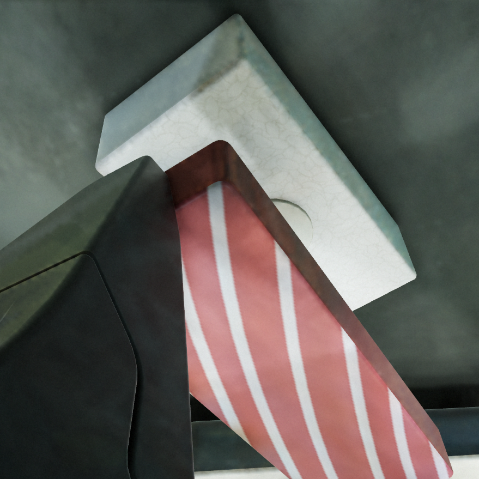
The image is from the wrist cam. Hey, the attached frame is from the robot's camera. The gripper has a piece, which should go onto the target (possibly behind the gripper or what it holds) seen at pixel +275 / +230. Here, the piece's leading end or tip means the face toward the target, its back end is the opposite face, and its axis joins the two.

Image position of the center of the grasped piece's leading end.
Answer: [290, 348]
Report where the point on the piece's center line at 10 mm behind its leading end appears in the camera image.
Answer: [296, 397]
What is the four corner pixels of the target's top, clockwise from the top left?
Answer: [89, 168], [244, 52], [420, 278], [294, 343]
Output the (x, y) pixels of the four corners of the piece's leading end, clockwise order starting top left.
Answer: [67, 228], [224, 133], [440, 430], [328, 474]
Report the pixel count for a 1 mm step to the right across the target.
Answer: 4.6
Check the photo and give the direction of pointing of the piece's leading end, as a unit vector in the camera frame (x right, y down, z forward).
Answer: [-0.09, -0.65, 0.76]
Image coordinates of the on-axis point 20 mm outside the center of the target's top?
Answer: [285, 297]
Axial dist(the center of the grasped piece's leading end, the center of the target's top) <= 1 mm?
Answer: no
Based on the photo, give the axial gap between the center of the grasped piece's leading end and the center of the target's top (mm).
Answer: 37.9 mm
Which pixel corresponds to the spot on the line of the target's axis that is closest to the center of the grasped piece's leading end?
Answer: [297, 373]
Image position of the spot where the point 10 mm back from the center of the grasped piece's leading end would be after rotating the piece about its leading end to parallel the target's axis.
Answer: [297, 400]
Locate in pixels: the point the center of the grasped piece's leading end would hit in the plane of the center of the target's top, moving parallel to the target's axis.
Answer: [268, 205]
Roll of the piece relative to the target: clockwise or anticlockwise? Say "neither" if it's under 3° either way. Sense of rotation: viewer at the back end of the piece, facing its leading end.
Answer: clockwise
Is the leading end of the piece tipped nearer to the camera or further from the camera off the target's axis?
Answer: further
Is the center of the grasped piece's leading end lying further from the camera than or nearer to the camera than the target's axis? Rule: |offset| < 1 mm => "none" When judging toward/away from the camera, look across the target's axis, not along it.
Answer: nearer
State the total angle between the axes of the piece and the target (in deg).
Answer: 5°
